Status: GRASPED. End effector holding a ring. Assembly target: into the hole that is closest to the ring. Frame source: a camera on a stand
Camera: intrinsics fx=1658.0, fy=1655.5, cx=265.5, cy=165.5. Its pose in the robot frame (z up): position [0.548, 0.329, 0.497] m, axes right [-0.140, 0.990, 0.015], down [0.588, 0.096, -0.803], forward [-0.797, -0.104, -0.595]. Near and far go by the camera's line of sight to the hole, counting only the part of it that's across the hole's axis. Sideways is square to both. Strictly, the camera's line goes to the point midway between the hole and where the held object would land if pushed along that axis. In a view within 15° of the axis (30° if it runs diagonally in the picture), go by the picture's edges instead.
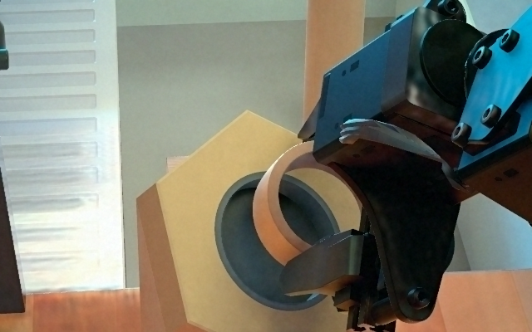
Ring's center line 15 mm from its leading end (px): x=329, y=200
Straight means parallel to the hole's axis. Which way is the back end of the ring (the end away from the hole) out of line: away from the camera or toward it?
Toward it
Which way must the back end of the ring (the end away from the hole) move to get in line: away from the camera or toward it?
Away from the camera
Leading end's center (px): x=312, y=216
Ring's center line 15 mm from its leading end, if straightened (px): x=337, y=200
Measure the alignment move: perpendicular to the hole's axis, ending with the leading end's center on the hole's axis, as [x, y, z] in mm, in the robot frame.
[7.4, -4.7, -0.5]
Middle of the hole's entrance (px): x=280, y=240
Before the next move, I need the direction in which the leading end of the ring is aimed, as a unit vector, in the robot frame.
[-0.45, -0.36, -0.81]
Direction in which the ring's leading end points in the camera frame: [-0.31, 0.35, 0.88]
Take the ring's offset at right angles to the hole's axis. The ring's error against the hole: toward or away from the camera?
Away
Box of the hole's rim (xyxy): [221, 177, 337, 303]
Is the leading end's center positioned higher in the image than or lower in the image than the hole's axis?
Higher
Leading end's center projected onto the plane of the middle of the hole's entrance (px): x=298, y=226
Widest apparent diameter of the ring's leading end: 128 px
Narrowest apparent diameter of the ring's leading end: 112 px
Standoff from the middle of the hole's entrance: 9.5 mm
